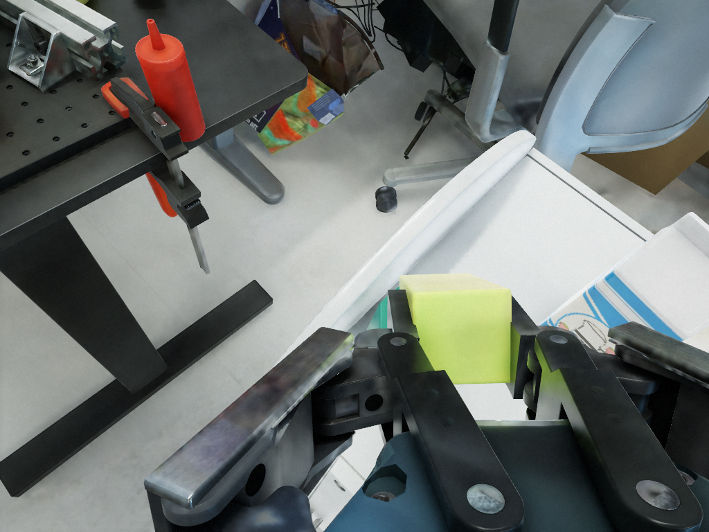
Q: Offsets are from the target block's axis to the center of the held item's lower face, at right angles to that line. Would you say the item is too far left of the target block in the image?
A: No
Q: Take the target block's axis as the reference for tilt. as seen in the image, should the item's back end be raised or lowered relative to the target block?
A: it should be raised.
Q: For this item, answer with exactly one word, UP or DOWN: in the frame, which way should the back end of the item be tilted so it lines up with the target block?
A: UP
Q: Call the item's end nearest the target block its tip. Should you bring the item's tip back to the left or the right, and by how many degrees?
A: The left, 8.9°
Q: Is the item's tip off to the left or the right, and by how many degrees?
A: The right, 8.9°
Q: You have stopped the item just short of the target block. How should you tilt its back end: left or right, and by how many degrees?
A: Right, 8.9°
